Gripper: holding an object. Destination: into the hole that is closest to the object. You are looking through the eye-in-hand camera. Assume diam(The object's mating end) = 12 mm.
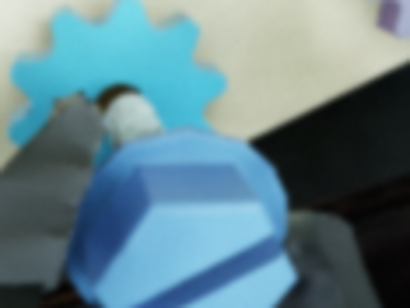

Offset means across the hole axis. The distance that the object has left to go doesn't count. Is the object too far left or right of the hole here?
right
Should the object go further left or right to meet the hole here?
left
